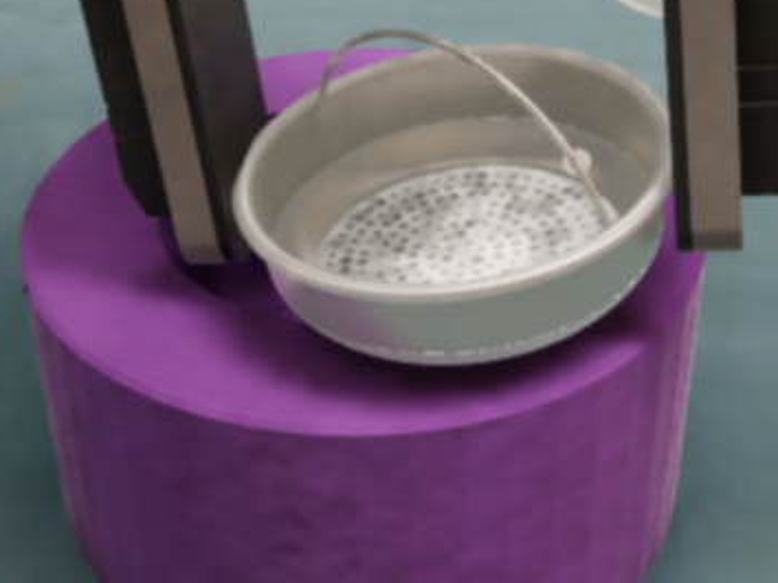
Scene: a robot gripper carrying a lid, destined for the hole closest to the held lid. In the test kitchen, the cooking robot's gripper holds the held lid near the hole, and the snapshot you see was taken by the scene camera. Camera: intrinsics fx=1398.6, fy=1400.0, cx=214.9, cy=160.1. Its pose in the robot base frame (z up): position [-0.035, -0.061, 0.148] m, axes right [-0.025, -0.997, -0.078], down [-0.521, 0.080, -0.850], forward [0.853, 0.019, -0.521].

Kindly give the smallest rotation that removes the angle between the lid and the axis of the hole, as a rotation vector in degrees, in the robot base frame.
[9, 0, 0]
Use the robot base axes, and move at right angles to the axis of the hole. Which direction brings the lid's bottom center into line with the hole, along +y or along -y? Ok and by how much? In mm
+y, 11.7 mm
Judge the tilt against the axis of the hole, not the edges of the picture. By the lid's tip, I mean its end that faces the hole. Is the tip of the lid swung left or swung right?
It's swung right.
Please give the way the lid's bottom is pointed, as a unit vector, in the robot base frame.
[0.01, -0.15, -0.99]
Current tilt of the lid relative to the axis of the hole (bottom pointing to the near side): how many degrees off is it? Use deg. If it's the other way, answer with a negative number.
-1
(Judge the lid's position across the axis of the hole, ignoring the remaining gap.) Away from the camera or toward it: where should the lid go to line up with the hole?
Away from it
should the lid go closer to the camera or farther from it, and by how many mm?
farther from the camera, 17.1 mm
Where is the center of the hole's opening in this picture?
[353, 199]
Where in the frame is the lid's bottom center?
[465, 256]
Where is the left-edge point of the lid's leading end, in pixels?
[295, 276]
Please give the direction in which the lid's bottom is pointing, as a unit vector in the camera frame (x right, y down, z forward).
[0.23, 0.83, 0.52]
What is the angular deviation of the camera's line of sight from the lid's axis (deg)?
53°
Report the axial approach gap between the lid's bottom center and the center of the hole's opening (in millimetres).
2.9 mm
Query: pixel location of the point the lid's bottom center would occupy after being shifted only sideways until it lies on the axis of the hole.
[352, 181]
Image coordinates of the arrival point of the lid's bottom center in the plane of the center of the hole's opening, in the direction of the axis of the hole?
[465, 275]
